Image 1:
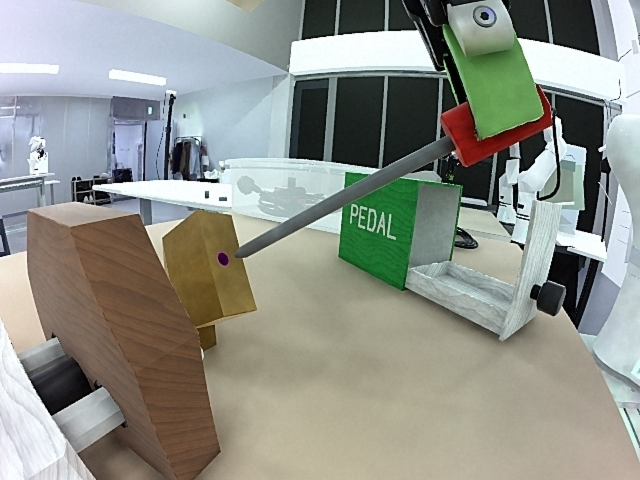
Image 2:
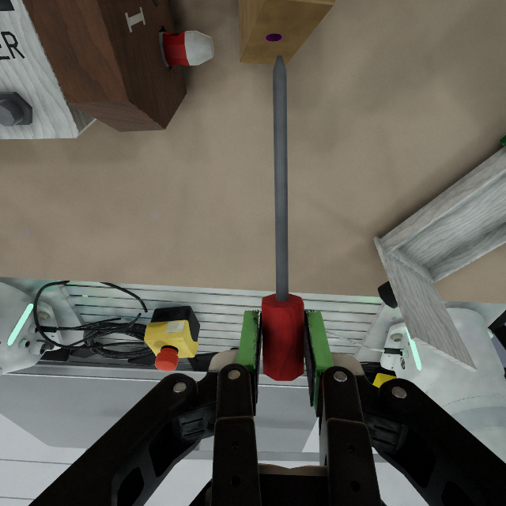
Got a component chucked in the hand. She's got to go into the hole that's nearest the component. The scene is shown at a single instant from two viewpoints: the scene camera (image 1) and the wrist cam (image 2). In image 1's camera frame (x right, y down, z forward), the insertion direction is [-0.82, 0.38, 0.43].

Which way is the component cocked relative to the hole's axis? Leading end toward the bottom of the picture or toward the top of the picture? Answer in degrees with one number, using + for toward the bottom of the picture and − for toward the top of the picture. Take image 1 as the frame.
1

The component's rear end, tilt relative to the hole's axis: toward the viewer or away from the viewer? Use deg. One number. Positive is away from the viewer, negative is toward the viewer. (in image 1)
1

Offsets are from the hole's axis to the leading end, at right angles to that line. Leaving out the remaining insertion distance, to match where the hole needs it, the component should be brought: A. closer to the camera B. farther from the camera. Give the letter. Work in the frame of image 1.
A

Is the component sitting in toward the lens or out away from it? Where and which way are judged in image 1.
out
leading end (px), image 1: (235,256)
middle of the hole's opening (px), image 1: (223,259)
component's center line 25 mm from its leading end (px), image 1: (273,235)
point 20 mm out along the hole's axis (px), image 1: (251,243)
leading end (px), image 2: (279,55)
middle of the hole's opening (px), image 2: (273,37)
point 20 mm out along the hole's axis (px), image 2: (274,90)
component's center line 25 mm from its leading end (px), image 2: (280,119)
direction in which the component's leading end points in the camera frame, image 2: [-0.03, -0.98, -0.18]
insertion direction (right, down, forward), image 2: [-0.02, -0.98, -0.20]
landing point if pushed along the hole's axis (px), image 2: (279,39)
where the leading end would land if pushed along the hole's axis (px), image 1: (227,260)

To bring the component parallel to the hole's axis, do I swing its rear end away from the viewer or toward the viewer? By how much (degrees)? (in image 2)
1° away
